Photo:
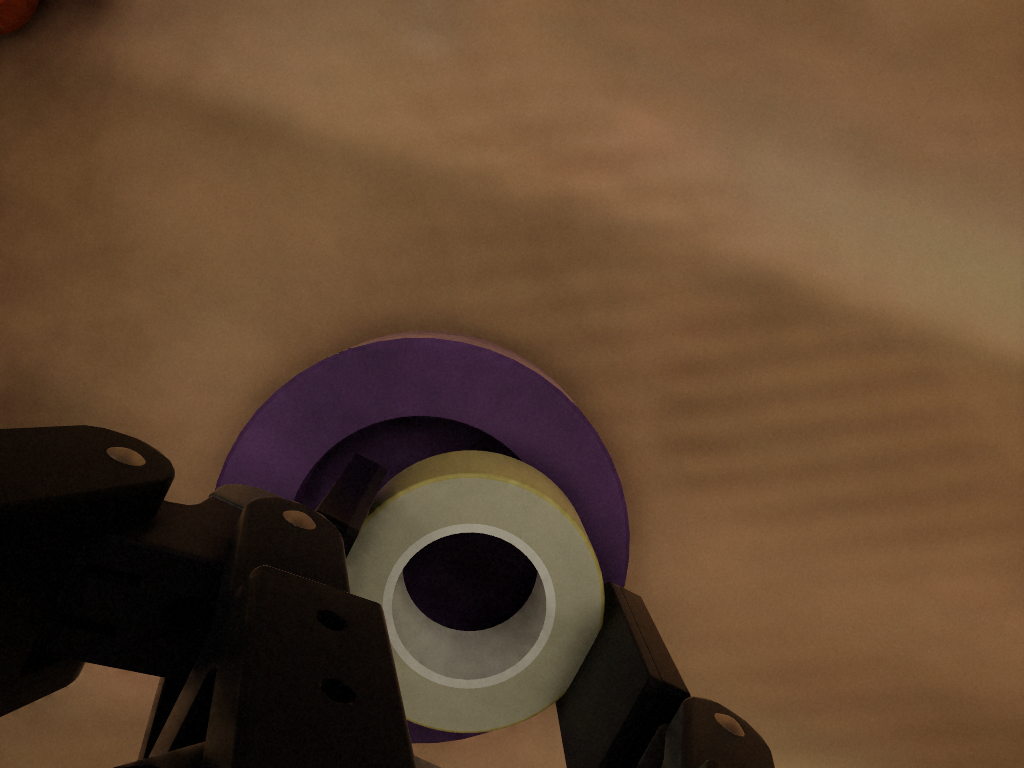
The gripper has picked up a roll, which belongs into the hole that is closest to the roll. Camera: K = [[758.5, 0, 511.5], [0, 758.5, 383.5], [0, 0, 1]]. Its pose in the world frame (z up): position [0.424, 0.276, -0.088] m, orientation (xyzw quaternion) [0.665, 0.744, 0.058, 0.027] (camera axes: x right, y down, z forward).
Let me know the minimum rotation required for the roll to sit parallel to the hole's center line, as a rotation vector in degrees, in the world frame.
[1, 0, 0]
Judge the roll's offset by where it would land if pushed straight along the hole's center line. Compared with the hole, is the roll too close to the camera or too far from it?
Too far
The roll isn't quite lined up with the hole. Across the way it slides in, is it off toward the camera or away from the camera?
away
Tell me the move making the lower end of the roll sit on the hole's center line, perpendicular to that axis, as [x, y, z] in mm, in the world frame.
[-2.0, -9.6, 0.0]
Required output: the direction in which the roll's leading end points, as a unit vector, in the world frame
[0.00, -0.01, -1.00]
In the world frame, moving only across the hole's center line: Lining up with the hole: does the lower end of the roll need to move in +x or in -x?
-x
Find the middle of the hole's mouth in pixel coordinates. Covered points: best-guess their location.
(420, 548)
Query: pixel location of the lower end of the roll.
(470, 566)
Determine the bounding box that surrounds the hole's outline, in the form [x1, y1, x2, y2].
[286, 416, 554, 674]
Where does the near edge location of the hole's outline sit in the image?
(439, 417)
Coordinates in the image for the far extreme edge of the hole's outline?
(403, 674)
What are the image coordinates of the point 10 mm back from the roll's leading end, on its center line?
(469, 587)
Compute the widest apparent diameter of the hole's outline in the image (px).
269
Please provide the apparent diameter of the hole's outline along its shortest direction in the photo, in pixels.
258
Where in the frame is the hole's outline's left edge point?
(285, 531)
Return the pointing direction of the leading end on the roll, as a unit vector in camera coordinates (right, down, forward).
[-0.05, -0.13, 0.99]
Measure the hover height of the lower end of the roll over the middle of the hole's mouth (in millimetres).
1.6
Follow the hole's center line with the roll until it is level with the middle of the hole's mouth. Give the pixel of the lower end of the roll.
(470, 563)
